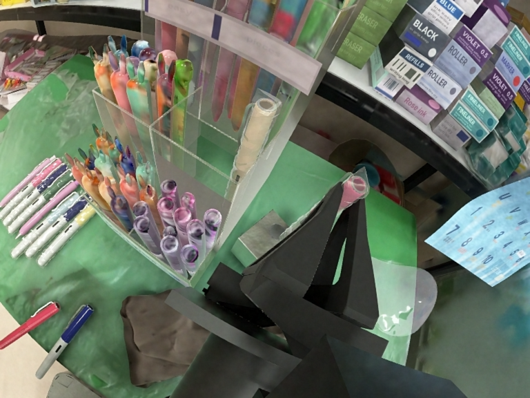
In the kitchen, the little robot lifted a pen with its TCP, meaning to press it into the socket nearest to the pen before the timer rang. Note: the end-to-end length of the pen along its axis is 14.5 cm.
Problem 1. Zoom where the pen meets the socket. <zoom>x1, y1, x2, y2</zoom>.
<zoom>230, 180, 330, 280</zoom>
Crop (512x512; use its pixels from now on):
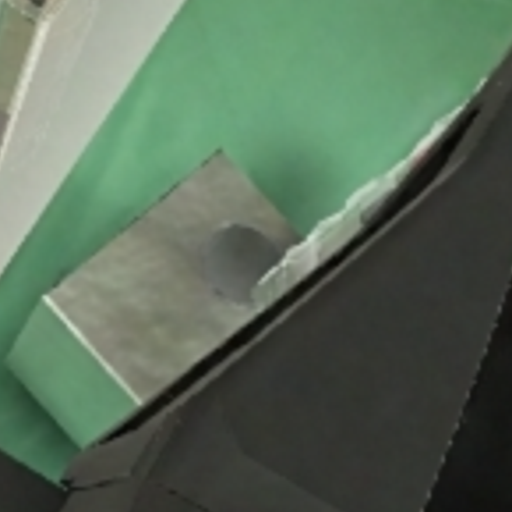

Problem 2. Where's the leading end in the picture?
(288, 302)

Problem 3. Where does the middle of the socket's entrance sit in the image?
(242, 264)

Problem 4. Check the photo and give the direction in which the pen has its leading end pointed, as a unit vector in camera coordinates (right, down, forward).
[-0.22, 0.37, 0.90]

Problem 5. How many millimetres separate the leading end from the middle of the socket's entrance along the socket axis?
0.8 mm

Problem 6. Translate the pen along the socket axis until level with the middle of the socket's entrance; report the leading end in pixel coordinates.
(286, 303)

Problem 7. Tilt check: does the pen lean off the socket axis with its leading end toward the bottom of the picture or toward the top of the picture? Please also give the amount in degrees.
4° up

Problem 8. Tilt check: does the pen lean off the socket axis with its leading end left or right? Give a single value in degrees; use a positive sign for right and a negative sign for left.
3

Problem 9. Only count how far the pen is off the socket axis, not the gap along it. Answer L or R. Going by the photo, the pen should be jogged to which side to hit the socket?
L

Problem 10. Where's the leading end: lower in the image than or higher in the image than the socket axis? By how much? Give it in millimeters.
7.8 mm lower
